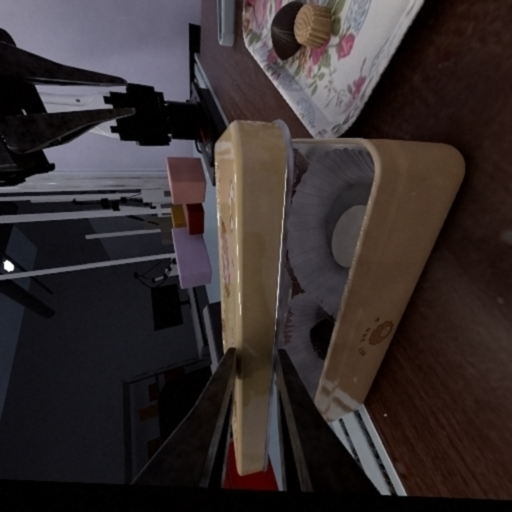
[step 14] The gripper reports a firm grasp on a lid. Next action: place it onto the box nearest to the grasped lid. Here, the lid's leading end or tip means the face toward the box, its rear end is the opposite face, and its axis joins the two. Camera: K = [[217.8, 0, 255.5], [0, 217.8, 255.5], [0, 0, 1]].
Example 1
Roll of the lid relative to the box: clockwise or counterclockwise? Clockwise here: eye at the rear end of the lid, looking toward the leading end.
Counterclockwise
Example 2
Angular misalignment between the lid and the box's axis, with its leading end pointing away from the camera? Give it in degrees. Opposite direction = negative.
-7.8
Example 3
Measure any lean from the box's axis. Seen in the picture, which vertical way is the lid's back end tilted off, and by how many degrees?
Up, 6.5°
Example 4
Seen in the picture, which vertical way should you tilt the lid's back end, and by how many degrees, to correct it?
Down, 6.5°
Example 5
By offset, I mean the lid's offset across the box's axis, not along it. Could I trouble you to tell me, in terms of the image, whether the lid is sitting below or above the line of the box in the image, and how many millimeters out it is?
Below, 1 mm
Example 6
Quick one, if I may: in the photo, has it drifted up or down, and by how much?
Down, 1 mm
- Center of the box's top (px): [277, 287]
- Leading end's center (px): [249, 295]
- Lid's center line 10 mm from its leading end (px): [235, 297]
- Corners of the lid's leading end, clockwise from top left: [236, 142], [300, 109], [266, 483], [238, 339]
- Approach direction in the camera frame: [0.92, -0.14, 0.36]
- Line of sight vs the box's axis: 64.9 degrees
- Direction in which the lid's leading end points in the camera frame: [0.98, -0.06, 0.21]
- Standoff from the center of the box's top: 22 mm
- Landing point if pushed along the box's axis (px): [277, 289]
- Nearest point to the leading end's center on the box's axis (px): [250, 294]
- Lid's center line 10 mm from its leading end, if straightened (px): [235, 298]
